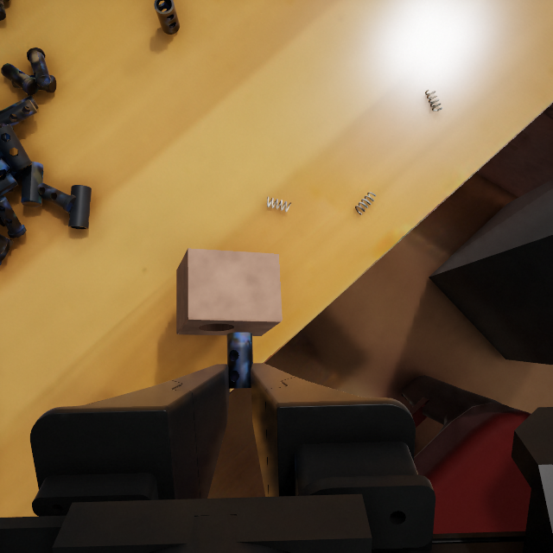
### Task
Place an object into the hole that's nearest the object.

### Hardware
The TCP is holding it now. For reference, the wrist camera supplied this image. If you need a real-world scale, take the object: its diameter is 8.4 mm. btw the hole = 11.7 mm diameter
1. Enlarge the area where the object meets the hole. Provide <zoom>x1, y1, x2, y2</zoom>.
<zoom>160, 290, 310, 440</zoom>
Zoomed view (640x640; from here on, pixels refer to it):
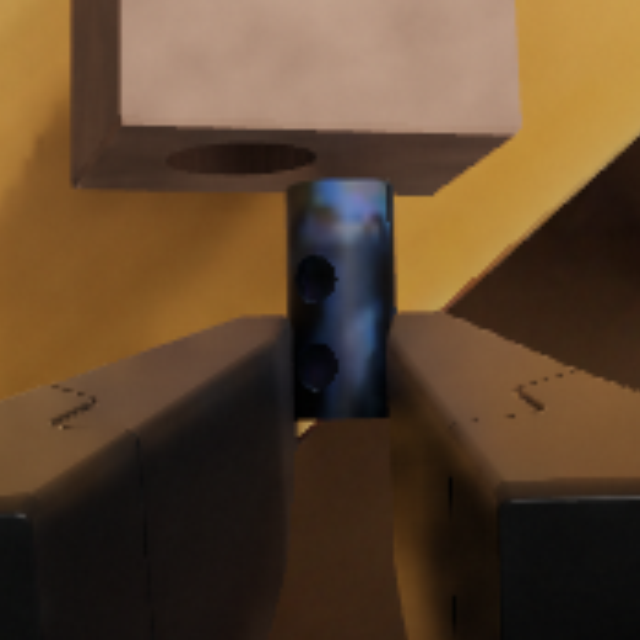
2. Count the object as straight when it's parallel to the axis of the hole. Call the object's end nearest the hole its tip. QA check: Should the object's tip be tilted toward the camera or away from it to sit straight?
The tip should be tilted 7° away from the camera.
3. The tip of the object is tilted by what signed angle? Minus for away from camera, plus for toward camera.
+7°
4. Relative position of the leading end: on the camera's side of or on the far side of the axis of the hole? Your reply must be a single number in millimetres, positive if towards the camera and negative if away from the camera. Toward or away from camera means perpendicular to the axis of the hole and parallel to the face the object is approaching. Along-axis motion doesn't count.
1
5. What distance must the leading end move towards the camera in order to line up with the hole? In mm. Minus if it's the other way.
-1
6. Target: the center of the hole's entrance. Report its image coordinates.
(241, 159)
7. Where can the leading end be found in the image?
(339, 182)
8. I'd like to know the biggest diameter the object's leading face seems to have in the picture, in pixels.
109 px
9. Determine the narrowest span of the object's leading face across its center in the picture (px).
10 px
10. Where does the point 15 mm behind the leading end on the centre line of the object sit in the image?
(343, 379)
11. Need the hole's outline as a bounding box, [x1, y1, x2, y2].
[165, 142, 315, 175]
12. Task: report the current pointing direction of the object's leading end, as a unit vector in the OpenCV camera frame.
[-0.03, -0.98, 0.18]
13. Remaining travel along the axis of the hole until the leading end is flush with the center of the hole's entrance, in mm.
2 mm
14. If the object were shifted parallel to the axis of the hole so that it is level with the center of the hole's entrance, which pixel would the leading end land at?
(338, 153)
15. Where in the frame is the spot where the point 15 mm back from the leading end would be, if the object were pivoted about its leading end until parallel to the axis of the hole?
(344, 377)
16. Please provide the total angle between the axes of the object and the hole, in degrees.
7°
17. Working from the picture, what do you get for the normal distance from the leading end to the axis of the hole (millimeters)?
8 mm
